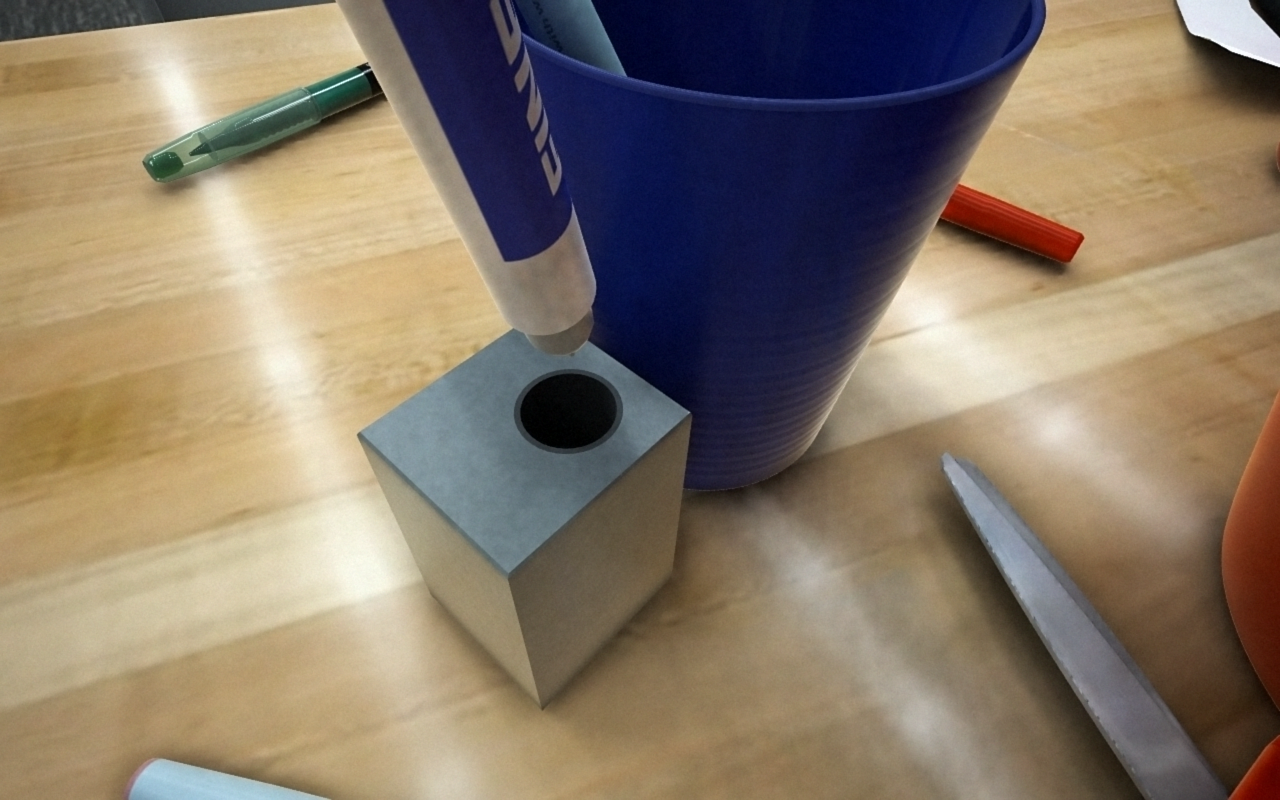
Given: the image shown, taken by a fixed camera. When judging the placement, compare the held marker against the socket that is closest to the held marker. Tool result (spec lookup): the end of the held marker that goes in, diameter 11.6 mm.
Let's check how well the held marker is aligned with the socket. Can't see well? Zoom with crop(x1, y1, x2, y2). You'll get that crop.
crop(350, 40, 880, 570)
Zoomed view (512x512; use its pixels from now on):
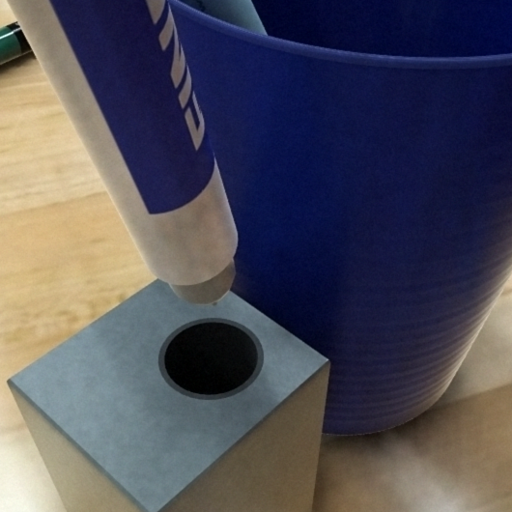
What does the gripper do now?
Swing the held marker's upper end 9 degrees right and 13 degrees farther from the camera, pivoting on its bottom. Move the held marker 1 mm left. Then slide it straight in.
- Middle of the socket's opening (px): (211, 356)
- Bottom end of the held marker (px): (214, 303)
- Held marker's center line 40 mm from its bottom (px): (124, 81)
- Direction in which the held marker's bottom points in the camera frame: [0.11, 0.42, 0.90]
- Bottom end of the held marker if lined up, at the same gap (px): (207, 306)
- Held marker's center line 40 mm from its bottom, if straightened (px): (193, 12)
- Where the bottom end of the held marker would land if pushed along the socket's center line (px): (217, 354)
